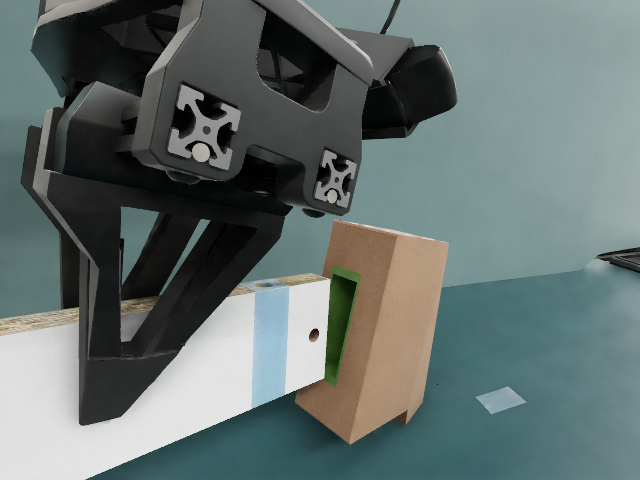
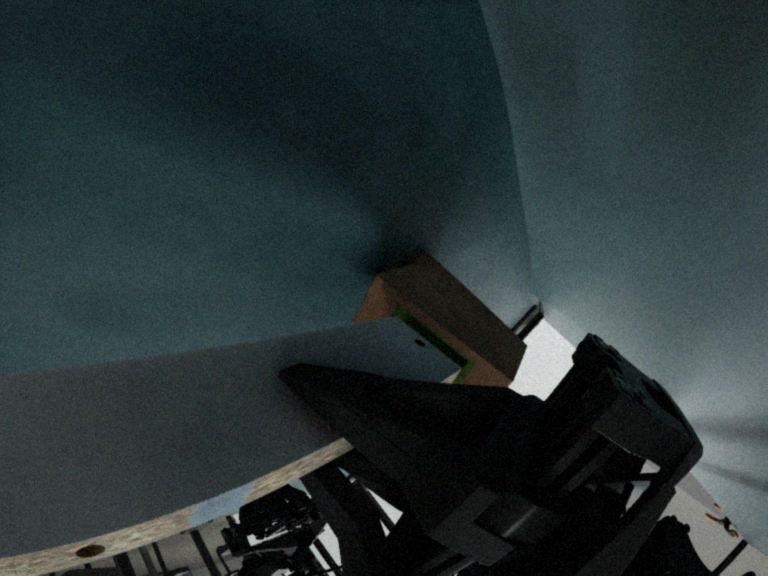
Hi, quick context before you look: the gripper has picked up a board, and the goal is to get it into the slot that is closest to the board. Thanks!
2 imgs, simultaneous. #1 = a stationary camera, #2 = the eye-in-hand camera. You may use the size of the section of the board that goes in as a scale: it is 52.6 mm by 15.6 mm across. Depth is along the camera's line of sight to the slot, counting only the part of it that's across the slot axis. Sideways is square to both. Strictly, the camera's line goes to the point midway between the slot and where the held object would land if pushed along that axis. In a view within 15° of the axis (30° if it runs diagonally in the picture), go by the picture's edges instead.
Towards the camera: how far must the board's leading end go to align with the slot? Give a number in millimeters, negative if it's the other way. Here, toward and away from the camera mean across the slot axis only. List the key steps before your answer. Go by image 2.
Image 2: leading end at [422, 351], slot at [428, 344]
Image 1: leading end at [317, 324], slot at [334, 325]
Let g be the gap along the axis, d the offset away from image 2's camera, and s the offset downward in image 2
s ≈ 0.8 mm
In image 2 it looks 5.6 mm out along the axis: 0.52 g + 0.86 d = 5.6
In image 1 it looks 8.8 mm out along the axis: 0.64 g - 0.57 d - 0.52 s = 8.8
Solving: g = 13.1 mm, d = -1.4 mm
So: -1.4
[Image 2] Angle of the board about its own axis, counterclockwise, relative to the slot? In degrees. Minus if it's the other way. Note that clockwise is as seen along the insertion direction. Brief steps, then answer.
Across its leading end, its midline runs from [391, 326] to [455, 378]
Matched to the slot, that would run from [392, 323] to [453, 380]
So it's rolled about 4° counterclockwise
So: +4
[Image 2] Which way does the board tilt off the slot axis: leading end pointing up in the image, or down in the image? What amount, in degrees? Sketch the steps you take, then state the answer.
Leading end at [422, 351]
50 mm back along its center line: [372, 370]
If it were straight, that would be at [378, 386]
The difference has a component of 16.4 px up in the image
At about 2.06 px/mm, that's 16.4 / 2.06 = 8.0 mm
Its tail end leans asin(8.0 / 50) = 9° that way, so its leading end points down in the image
So: 9 degrees down
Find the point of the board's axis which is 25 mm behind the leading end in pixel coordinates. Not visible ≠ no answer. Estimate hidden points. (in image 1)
[278, 335]
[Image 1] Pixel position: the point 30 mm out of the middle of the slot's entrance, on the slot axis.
[295, 331]
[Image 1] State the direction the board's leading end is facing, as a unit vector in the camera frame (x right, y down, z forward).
[0.74, -0.05, 0.67]
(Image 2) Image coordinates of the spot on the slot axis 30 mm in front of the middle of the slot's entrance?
[407, 361]
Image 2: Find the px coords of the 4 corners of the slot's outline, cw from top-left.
[402, 309], [468, 361], [454, 379], [391, 328]
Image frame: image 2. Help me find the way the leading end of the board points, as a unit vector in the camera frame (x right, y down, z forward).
[0.58, -0.03, 0.82]
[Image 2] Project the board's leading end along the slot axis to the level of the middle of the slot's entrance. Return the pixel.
[430, 344]
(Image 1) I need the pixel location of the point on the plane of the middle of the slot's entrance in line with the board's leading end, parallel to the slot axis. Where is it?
[333, 322]
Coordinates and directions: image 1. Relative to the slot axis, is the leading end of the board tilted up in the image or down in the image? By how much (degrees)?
5 degrees up
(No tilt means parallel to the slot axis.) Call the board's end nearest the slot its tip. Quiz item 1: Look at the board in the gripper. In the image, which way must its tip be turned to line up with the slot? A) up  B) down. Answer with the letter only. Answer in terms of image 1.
B
